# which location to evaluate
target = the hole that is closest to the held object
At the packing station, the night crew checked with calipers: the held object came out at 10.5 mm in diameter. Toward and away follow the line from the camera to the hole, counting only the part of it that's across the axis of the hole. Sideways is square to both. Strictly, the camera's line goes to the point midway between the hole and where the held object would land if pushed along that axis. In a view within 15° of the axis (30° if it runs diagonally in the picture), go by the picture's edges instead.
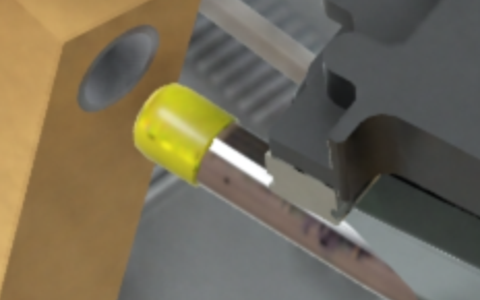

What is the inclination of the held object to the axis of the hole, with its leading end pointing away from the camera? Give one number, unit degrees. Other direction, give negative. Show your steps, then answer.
If it were straight, the held object would be seen about 64° from end-on
It's seen about 71° from end-on
Its rear end leans 71 - 64 = 7° farther from the camera, so its leading end points closer to the camera
So: -7

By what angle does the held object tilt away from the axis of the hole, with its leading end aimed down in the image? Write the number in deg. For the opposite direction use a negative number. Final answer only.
+10

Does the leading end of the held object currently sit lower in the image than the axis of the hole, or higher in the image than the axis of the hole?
lower

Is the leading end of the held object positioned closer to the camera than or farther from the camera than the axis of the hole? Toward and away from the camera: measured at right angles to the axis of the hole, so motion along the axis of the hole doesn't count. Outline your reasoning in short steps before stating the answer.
Leading end at (150, 111), hole at (118, 68)
Gap along the axis ≈ 9.1 mm
Pushed straight in, it lands at (103, 69)
Its miss has a component of 10.8 px closer to the camera
Scale that way ≈ 3.42 px/mm
Offset = 10.8 / 3.42 = 3.2 mm
So: closer

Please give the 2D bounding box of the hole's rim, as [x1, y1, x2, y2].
[85, 33, 151, 104]

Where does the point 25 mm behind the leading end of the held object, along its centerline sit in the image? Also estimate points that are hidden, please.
(309, 210)

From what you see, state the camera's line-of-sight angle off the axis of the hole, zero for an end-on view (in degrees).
64°

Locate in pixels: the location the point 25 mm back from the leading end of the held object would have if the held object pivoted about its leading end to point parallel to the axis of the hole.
(282, 232)
